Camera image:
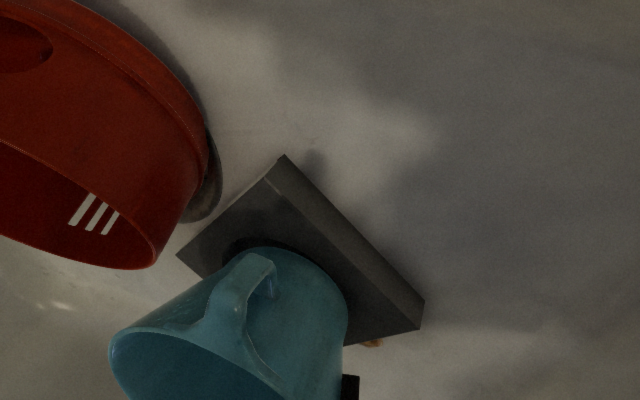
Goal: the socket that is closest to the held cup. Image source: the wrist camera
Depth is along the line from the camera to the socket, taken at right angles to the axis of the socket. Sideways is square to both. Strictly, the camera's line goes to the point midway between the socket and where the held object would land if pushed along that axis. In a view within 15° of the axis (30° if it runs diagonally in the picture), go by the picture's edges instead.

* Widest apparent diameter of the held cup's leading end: 128 px
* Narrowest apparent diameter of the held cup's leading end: 79 px
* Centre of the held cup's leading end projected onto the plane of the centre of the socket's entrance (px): (290, 289)
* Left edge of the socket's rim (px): (222, 254)
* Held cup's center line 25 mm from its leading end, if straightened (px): (264, 337)
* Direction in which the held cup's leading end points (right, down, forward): [0.35, -0.50, 0.79]
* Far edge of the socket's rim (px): (265, 317)
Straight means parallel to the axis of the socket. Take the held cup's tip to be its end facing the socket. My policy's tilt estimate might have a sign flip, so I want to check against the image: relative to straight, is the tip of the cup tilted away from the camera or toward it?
The tip is tilted away from the camera.
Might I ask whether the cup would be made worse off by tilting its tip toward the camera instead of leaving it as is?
No
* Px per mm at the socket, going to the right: 1.8
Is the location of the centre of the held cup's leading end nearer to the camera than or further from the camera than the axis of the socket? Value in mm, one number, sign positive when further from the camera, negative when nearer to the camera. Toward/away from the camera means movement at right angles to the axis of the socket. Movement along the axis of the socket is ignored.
-4
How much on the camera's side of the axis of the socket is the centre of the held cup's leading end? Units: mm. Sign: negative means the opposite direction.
4
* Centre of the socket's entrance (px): (280, 288)
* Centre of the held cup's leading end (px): (287, 296)
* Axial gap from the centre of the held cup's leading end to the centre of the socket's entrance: 4 mm
